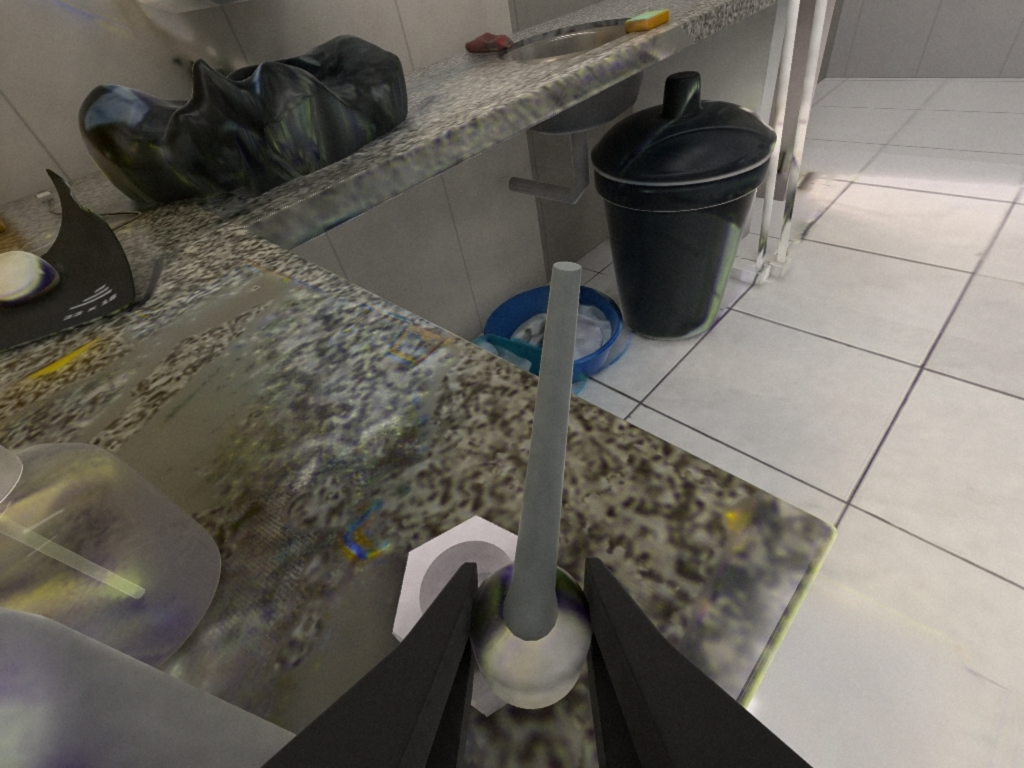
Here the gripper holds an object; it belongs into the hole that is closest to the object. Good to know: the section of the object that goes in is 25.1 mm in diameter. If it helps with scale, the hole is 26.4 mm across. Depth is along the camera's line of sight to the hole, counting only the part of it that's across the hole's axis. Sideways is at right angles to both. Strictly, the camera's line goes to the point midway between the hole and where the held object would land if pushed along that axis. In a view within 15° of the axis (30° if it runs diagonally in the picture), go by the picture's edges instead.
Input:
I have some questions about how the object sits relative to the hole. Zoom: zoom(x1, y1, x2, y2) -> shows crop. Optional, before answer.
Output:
zoom(190, 208, 750, 768)
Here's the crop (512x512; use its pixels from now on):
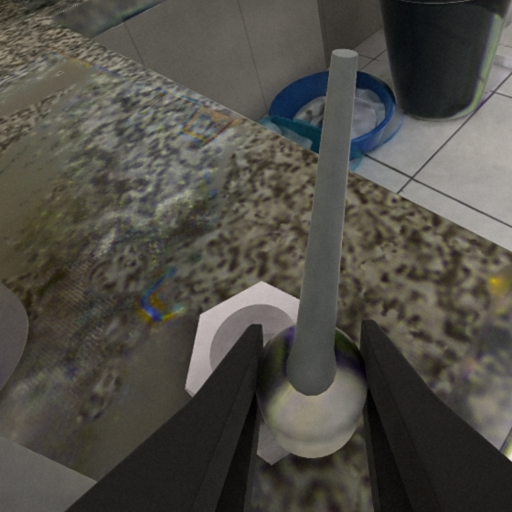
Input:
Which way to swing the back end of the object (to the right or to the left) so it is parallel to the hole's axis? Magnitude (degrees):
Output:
5 degrees left
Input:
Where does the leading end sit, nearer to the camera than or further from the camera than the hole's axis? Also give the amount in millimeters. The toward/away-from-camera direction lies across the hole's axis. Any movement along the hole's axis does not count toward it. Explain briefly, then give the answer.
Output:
Leading end at [311, 398], hole at [254, 346]
Gap along the axis ≈ 3.3 mm
Pushed straight in, it lands at [312, 403]
Its miss has a component of 78.4 px nearer to the camera
Scale that way ≈ 3.65 px/mm
Offset = 78.4 / 3.65 = 21.5 mm
Answer: 21.5 mm nearer
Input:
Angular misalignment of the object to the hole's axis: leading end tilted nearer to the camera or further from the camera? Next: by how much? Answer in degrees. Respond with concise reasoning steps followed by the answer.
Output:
Leading end at [311, 398]
50 mm back along its center line: [311, 317]
If it were straight, that would be at [271, 298]
The difference has a component of 34.9 px nearer to the camera
At about 5.3 px/mm, that's 34.9 / 5.3 = 6.6 mm
Its back end leans asin(6.6 / 50) = 8° that way, so its leading end points further from the camera
Answer: 8 degrees further
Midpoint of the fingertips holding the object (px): [311, 342]
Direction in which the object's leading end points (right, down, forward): [0.03, 0.67, 0.74]
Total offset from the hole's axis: 22.8 mm
